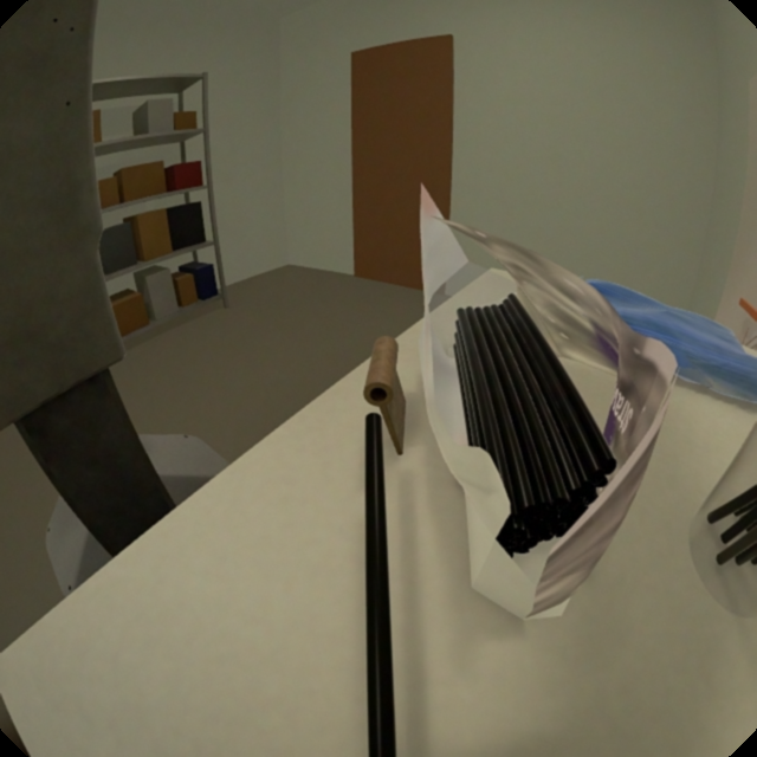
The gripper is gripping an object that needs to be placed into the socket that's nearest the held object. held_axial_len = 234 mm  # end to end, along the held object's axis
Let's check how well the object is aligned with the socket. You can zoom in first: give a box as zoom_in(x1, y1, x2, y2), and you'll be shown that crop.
zoom_in(310, 380, 430, 500)
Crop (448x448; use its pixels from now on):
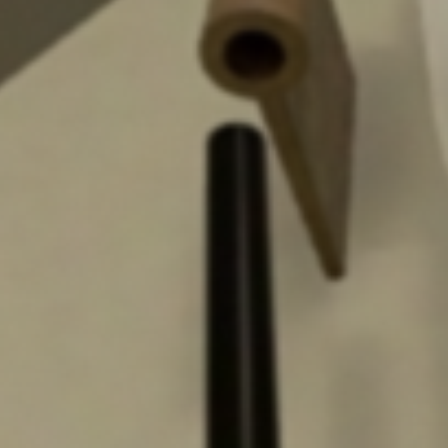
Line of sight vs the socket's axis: 36°
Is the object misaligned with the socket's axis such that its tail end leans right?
Yes
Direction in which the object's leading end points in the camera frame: [-0.03, -0.61, 0.79]
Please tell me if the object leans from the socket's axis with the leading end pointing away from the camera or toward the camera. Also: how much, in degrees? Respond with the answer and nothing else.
Toward, 4°
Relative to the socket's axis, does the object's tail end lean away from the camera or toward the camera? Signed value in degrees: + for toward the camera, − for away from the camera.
-4
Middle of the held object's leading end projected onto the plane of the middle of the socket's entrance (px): (252, 46)
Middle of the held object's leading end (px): (236, 144)
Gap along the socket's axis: 24.1 mm
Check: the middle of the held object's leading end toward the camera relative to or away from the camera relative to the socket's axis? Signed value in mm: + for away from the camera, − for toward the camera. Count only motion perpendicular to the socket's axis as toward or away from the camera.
-1.8
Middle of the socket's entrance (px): (254, 55)
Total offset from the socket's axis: 1.8 mm
